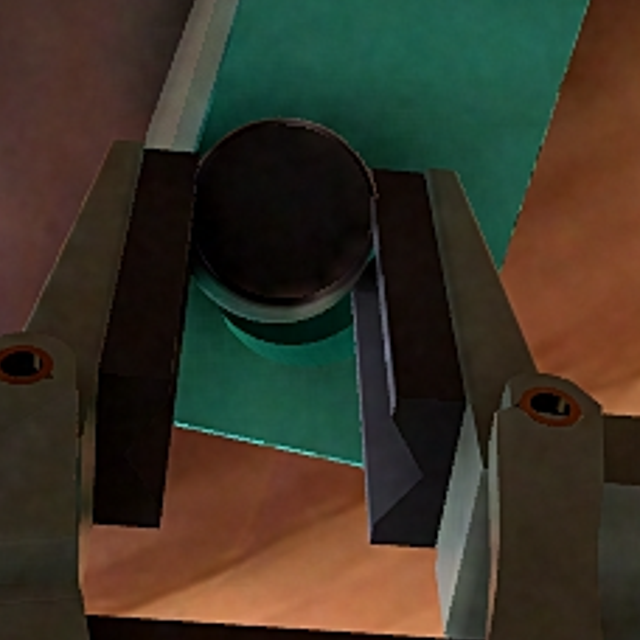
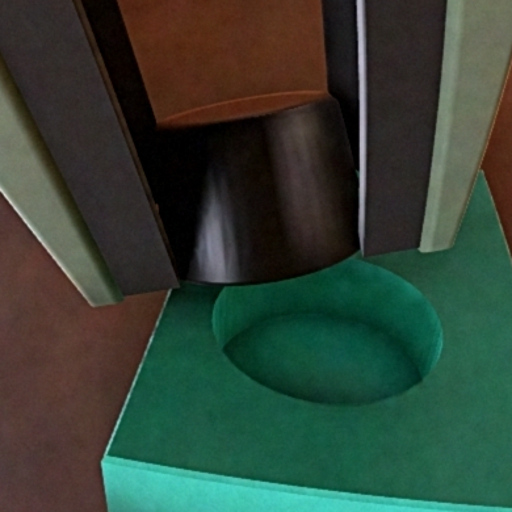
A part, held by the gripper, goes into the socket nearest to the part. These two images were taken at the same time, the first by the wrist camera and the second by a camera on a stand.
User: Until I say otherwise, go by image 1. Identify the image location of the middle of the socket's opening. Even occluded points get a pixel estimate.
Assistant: [314, 266]
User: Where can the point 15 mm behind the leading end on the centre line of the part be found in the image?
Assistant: [282, 213]
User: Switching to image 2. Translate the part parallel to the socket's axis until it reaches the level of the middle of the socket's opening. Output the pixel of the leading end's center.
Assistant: [264, 287]
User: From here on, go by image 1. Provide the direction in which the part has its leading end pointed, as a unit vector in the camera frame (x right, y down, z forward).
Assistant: [-0.07, 0.13, 0.99]
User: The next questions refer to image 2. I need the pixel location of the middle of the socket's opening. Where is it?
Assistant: [328, 320]
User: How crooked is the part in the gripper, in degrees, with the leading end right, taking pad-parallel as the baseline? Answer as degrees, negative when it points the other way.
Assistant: 0
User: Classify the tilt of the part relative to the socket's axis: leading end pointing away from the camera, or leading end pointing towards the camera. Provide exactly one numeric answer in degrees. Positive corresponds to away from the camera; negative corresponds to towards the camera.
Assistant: -14
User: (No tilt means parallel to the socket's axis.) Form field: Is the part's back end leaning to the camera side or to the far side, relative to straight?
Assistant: The back end leans 14° to the far side.
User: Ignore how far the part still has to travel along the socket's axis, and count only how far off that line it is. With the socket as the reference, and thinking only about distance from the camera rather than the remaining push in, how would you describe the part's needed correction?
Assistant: Closer to the camera
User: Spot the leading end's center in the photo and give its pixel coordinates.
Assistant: [266, 246]
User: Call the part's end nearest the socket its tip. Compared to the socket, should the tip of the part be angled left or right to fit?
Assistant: Left.
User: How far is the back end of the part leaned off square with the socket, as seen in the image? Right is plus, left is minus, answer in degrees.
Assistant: -13°
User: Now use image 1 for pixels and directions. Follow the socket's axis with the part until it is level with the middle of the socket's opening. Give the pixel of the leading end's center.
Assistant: [266, 215]
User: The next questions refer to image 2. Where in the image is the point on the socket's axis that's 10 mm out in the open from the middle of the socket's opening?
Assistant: [337, 259]
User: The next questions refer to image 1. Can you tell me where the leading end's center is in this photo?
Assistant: [276, 224]
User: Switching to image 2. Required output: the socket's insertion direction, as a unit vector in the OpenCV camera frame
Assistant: [0.05, 0.83, 0.55]
